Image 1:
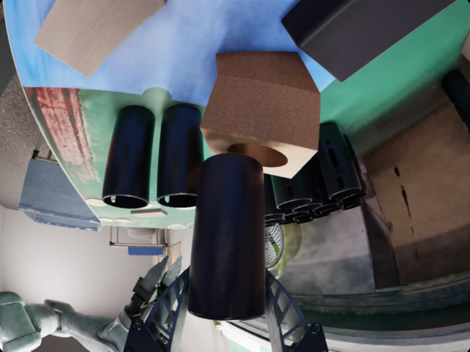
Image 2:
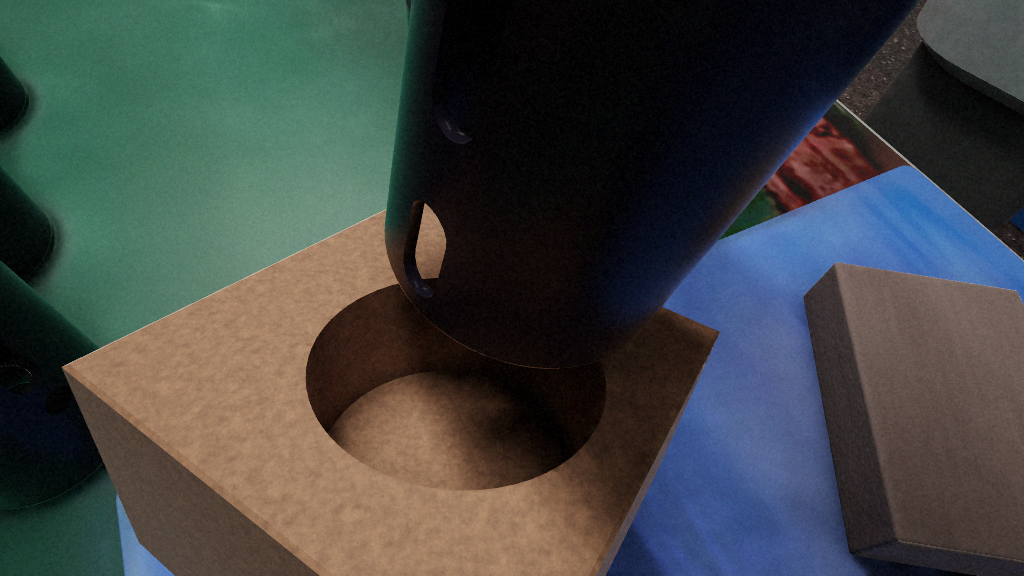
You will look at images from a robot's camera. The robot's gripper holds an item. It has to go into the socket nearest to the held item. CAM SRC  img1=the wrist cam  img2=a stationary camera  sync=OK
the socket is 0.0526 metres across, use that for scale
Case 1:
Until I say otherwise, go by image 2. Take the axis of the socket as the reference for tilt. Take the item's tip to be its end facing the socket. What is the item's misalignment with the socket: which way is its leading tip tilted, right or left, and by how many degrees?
Left, 8 degrees

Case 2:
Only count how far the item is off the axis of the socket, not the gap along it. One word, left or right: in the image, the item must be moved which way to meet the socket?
left

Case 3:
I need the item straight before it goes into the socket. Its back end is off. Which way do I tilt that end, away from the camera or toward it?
Away from the camera.

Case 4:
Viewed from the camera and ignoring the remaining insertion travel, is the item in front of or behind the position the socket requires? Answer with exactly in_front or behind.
behind

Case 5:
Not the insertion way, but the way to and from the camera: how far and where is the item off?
16.1 mm too far from the camera

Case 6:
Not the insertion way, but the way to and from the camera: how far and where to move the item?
16.1 mm closer to the camera
